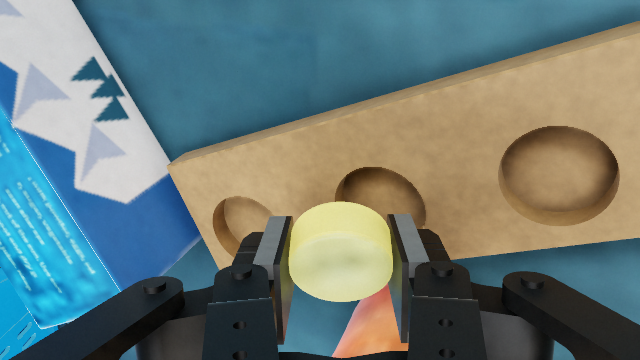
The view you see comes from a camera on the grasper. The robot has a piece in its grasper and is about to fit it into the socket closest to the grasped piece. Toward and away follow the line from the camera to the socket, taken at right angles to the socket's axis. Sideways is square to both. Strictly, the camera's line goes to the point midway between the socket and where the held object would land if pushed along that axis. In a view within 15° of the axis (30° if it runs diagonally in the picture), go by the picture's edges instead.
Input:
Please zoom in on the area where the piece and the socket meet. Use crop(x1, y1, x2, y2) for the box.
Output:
crop(290, 90, 520, 320)
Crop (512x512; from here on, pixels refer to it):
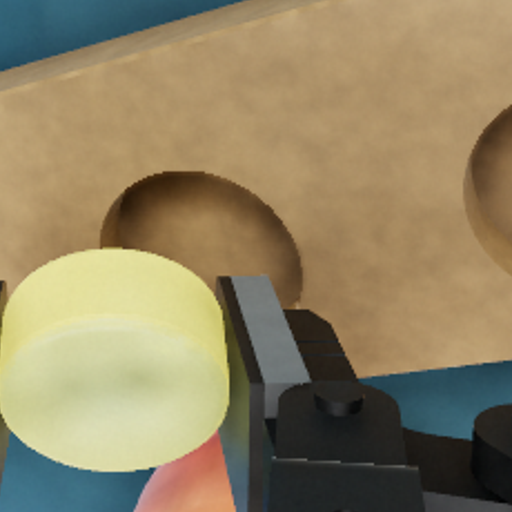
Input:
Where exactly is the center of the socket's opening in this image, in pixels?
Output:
(197, 266)
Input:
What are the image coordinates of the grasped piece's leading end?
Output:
(112, 324)
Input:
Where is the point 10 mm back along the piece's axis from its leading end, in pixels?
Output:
(112, 381)
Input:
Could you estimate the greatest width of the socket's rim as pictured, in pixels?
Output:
213
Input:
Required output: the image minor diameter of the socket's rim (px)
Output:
173
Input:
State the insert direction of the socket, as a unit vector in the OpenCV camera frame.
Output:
[0.38, -0.44, 0.81]
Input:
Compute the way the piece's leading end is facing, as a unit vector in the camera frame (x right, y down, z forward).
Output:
[0.03, -0.65, 0.76]
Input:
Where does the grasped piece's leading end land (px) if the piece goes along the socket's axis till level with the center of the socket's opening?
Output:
(159, 255)
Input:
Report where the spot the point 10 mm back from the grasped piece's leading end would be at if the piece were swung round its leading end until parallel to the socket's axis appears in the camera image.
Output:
(85, 365)
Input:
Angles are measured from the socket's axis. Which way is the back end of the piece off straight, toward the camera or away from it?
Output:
Away from the camera, by 3°.
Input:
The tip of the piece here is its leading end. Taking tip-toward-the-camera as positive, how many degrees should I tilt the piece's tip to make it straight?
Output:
-3 degrees
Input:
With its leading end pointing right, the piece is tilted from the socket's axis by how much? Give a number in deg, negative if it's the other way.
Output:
-24
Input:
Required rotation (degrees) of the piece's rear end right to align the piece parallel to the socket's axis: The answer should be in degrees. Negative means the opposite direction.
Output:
-24
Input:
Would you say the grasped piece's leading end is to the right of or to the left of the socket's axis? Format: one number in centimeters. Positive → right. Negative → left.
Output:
-0.55
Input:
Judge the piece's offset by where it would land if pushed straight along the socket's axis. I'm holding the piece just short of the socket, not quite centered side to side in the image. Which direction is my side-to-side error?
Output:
Leftward.
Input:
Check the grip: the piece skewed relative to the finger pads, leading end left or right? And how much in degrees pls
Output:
1° right
